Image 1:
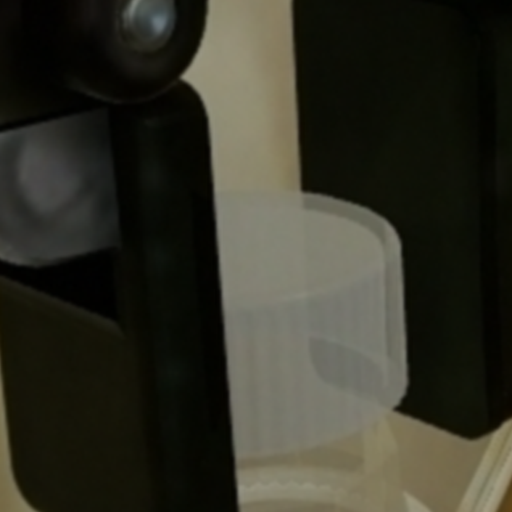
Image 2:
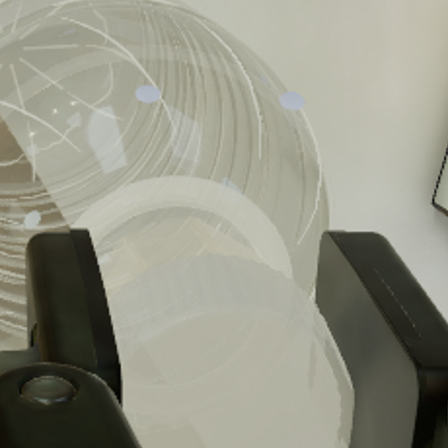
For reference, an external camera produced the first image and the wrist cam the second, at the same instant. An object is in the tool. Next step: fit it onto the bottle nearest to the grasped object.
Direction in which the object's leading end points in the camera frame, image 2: [0.00, -0.39, 0.92]
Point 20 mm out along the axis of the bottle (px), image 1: x=243, y=230
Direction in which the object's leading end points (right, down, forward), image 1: [0.04, 0.93, 0.36]
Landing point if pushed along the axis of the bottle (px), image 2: x=196, y=353
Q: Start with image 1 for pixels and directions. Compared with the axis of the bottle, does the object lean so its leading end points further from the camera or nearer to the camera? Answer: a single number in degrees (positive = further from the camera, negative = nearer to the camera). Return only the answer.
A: -7
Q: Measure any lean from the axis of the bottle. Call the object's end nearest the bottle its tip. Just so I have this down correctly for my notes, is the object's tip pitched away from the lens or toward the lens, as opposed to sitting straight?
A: Toward
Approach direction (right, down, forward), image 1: [0.06, 0.88, 0.47]
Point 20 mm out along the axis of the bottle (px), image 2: x=239, y=407
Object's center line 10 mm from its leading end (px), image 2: x=219, y=411
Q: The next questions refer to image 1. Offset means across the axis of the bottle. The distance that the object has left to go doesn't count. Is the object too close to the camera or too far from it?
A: Too far
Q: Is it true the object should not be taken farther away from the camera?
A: Yes
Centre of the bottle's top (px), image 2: x=193, y=337
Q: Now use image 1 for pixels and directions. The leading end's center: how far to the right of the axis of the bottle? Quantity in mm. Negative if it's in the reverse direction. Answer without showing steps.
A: -2
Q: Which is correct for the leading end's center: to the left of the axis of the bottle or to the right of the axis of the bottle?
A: Left
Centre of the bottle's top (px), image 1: x=261, y=440
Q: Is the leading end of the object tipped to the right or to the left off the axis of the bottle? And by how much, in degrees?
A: Left, 2°
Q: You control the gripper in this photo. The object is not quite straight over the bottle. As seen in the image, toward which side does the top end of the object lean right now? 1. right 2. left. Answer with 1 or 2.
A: 1
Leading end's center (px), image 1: x=237, y=388
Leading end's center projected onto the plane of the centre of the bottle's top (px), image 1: x=241, y=433
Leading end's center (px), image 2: x=205, y=368
